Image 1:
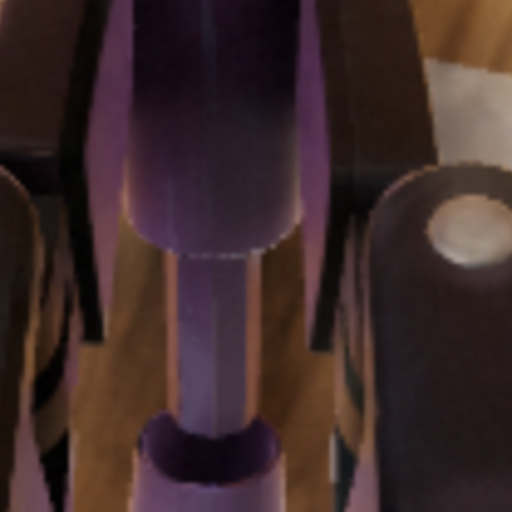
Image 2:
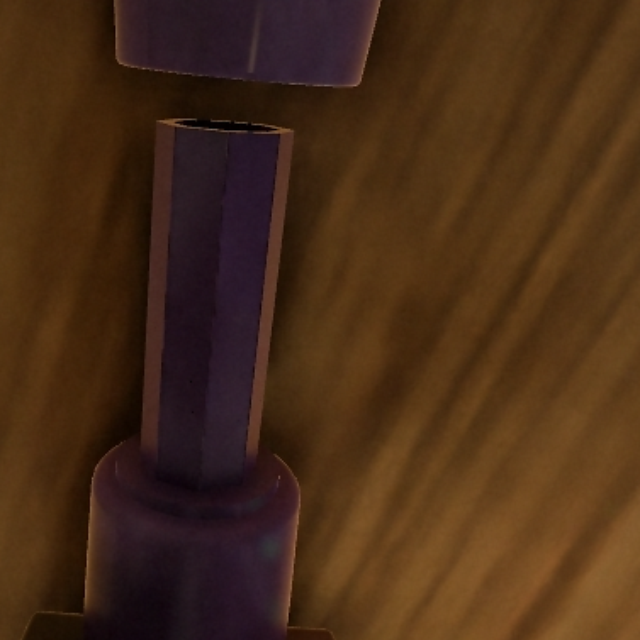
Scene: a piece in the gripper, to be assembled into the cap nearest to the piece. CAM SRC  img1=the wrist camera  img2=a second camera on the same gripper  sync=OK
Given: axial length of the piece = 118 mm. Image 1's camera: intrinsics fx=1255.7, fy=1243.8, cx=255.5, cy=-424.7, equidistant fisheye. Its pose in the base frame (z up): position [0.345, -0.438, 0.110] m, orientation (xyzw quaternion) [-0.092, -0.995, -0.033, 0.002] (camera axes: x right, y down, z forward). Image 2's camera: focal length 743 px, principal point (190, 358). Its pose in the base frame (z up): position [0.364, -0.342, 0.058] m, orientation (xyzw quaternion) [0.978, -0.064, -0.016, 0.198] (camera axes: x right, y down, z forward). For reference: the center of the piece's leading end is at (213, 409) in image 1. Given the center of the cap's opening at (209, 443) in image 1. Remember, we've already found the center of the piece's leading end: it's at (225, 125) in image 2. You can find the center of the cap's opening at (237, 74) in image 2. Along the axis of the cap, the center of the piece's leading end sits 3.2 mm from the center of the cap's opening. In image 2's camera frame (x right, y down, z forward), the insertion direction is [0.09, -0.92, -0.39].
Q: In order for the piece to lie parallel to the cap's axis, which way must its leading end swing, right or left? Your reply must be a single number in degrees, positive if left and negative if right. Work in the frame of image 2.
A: -1
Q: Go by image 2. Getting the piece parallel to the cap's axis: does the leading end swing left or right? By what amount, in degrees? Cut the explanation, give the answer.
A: Right, 1°
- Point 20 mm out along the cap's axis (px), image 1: (212, 300)
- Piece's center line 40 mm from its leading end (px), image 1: (213, 89)
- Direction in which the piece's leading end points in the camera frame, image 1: [-0.01, 1.00, 0.08]
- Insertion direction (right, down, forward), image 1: [-0.03, 1.00, 0.07]
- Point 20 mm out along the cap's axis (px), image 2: (206, 371)
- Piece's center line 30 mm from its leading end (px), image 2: (193, 513)
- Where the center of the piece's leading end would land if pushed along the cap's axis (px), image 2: (230, 73)
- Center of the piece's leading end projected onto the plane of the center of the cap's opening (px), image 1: (212, 430)
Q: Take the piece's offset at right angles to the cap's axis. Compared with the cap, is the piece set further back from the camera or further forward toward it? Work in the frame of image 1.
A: Further back
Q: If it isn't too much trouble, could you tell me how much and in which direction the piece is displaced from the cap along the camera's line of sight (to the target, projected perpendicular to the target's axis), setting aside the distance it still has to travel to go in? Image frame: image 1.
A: 2.0 mm away from the camera
